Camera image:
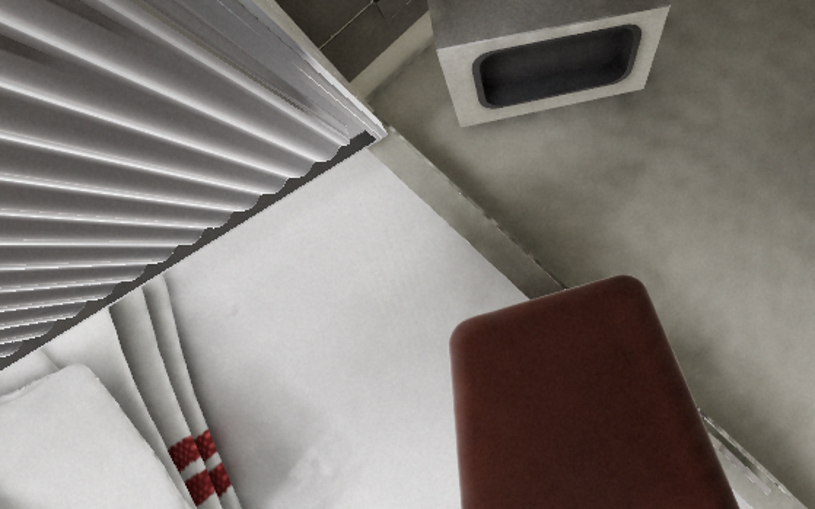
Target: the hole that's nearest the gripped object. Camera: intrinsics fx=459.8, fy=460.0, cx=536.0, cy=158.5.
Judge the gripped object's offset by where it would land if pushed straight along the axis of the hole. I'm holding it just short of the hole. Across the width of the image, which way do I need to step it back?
To the right.
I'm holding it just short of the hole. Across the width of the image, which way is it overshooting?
To the left.
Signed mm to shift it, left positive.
-28.8 mm
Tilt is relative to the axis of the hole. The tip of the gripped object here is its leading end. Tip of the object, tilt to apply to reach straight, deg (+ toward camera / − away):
17°
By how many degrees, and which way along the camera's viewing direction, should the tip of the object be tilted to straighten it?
17° toward the camera
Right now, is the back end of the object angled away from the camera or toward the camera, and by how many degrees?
Toward the camera, 17 degrees
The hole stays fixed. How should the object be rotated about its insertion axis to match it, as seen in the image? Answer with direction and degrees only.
clockwise 6 degrees
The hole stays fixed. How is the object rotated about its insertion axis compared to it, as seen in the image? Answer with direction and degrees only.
counterclockwise 6 degrees
